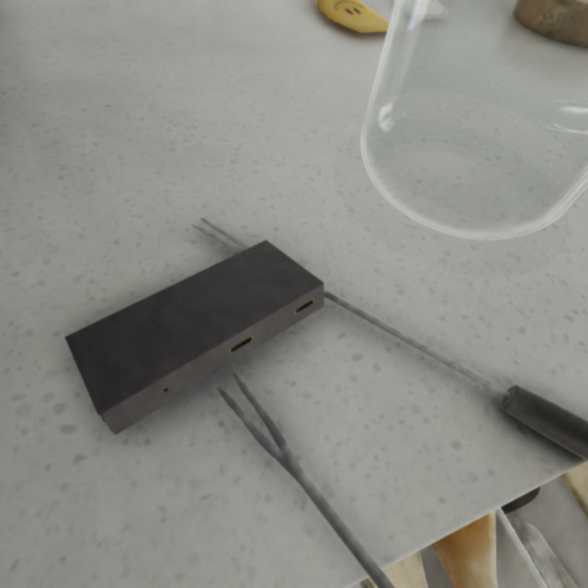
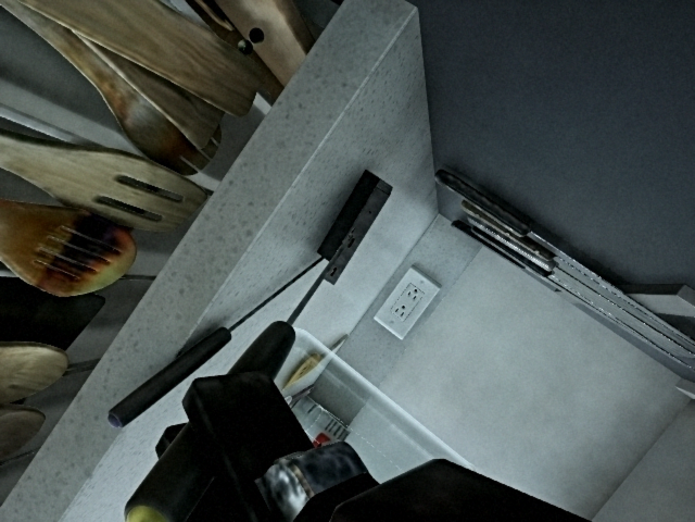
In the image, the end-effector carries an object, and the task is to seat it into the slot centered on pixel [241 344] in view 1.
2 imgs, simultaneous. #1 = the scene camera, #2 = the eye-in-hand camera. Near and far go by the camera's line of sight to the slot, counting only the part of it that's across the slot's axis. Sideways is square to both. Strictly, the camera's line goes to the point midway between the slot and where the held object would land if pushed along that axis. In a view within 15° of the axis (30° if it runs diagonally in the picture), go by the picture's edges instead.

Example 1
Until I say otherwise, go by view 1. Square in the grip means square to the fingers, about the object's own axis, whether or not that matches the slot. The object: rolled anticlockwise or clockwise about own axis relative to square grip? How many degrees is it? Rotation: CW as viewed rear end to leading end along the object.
anticlockwise, 16.9°
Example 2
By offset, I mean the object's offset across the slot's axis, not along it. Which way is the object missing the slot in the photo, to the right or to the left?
It's missing it to the left.
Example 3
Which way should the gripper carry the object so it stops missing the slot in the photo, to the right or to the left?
It should carry it to the right.
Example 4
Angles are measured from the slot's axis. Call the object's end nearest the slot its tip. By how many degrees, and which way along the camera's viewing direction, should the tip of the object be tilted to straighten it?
1.7° away from the camera
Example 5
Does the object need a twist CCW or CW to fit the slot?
It needs a 16.6° twist CW.
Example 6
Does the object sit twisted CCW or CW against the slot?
It sits twisted 16.6° CCW.
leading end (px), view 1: (226, 380)
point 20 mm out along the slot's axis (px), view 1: (279, 387)
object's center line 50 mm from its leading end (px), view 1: (345, 534)
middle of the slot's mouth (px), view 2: (351, 243)
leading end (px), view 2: (353, 231)
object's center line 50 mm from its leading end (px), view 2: (338, 252)
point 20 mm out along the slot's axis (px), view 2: (346, 251)
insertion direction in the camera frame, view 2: [0.15, -0.31, 0.94]
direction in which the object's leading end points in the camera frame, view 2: [0.18, -0.30, 0.94]
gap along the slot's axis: 6 mm
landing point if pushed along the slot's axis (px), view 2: (355, 229)
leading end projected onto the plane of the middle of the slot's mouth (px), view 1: (215, 366)
